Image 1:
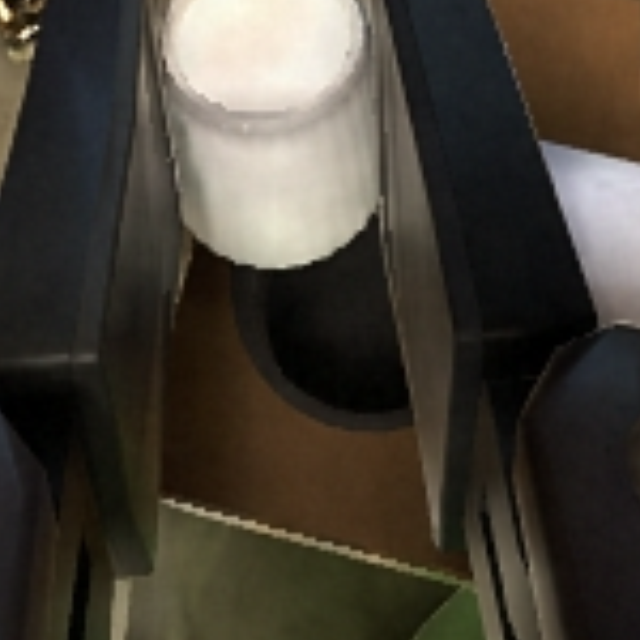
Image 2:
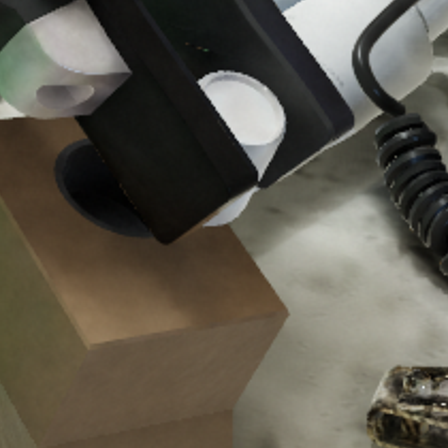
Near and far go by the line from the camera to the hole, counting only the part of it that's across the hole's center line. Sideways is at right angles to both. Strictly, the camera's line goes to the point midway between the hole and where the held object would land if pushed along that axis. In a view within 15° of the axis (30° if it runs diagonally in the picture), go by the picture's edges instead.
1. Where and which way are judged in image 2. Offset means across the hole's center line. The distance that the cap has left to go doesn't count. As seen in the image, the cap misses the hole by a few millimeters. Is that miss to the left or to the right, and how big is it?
To the right, 9.7 mm

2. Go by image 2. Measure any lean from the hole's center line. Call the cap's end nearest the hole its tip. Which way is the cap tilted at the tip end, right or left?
Left

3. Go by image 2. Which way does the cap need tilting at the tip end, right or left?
Right

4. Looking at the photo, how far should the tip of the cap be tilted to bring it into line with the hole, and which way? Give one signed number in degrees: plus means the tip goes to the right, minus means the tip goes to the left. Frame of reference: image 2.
3°

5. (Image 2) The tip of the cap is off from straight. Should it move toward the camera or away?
toward
